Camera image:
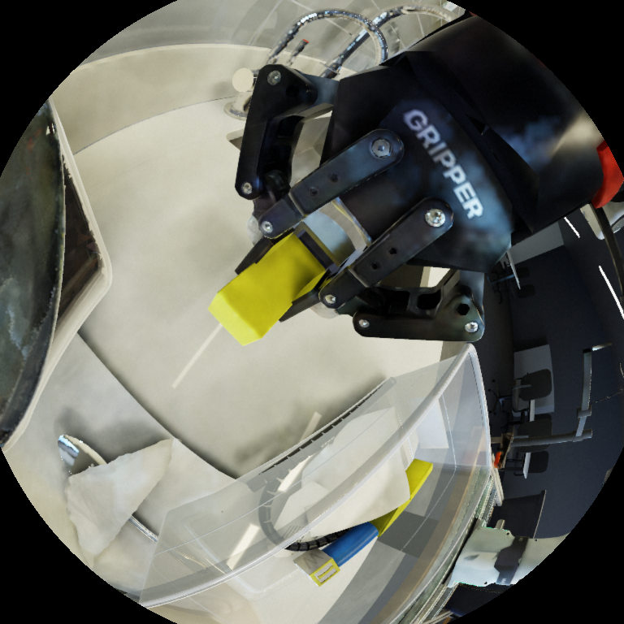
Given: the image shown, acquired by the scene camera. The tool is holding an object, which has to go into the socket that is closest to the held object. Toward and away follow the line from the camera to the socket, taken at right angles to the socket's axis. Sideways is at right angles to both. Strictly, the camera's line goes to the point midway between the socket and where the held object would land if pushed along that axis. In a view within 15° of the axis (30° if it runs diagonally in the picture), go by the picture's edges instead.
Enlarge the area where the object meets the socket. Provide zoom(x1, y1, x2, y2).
zoom(170, 190, 360, 380)
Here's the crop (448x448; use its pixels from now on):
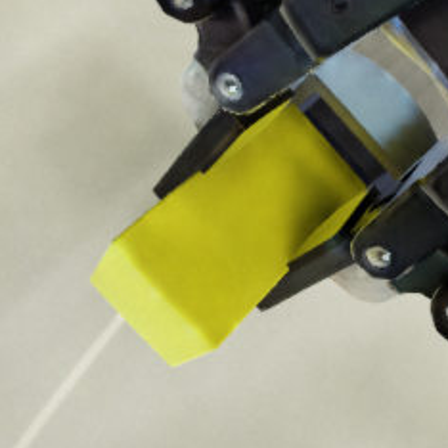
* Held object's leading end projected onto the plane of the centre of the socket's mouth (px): (302, 166)
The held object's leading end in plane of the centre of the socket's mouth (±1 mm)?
Yes
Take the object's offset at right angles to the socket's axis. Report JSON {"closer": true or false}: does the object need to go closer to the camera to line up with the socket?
{"closer": true}
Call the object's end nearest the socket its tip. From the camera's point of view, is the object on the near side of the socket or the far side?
The far side.
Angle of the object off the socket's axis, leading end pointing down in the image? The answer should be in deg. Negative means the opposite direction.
0
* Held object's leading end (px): (302, 166)
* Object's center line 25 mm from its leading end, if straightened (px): (245, 218)
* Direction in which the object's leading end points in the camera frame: [0.52, -0.64, 0.57]
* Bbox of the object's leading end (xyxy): [243, 98, 368, 225]
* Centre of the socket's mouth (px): (323, 162)
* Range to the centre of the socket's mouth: 14.6 cm
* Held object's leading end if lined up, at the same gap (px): (323, 163)
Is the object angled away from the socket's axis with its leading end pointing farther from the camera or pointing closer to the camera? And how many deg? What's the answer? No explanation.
0°
